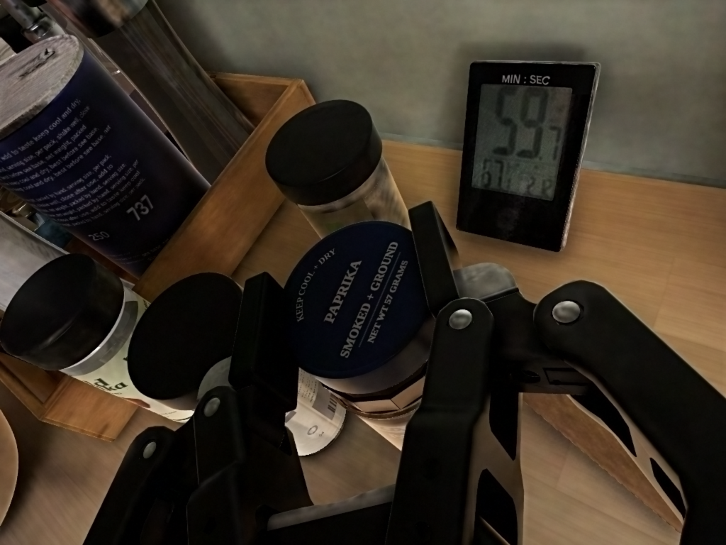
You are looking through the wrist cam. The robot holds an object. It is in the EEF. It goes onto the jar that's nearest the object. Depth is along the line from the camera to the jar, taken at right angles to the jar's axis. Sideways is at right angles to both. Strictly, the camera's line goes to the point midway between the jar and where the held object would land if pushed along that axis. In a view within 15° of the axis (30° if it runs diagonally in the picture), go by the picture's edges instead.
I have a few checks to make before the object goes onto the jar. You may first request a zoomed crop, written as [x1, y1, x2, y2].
[200, 220, 480, 500]
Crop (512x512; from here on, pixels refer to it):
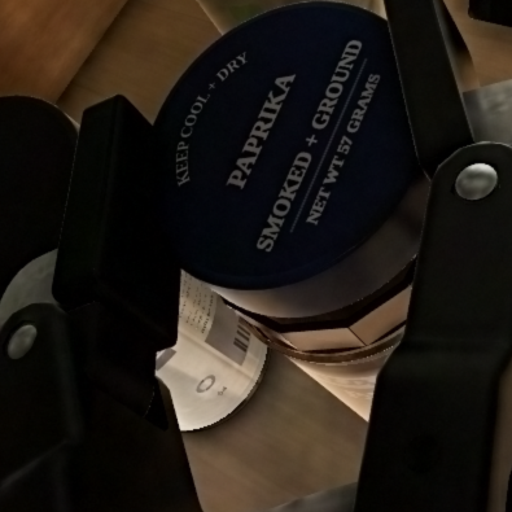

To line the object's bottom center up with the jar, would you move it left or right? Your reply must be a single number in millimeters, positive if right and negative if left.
-3

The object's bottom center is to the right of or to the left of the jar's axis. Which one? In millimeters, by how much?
Right, 3 mm

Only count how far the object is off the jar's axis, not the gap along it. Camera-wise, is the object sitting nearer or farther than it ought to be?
farther

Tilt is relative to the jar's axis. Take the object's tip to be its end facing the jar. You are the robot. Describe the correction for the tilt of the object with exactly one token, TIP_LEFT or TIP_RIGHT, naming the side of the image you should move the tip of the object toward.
TIP_LEFT

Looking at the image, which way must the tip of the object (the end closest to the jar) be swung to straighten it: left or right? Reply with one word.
left

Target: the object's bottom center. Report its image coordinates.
x=310, y=168

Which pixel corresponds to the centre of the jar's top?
x=316, y=205

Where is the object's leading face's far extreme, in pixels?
x=243, y=81

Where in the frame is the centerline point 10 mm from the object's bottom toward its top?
x=283, y=141

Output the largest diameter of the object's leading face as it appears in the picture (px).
304 px

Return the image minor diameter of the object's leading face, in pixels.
245 px

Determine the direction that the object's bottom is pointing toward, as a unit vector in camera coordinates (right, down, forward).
[0.44, 0.48, 0.76]

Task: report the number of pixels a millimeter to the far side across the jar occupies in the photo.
5.1

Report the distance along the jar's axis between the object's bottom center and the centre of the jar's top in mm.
6 mm

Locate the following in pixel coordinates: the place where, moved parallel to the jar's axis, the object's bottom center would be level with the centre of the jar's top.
x=321, y=183

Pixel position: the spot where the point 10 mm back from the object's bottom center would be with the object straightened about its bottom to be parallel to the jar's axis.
x=289, y=140

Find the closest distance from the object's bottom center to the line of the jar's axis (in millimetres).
4 mm
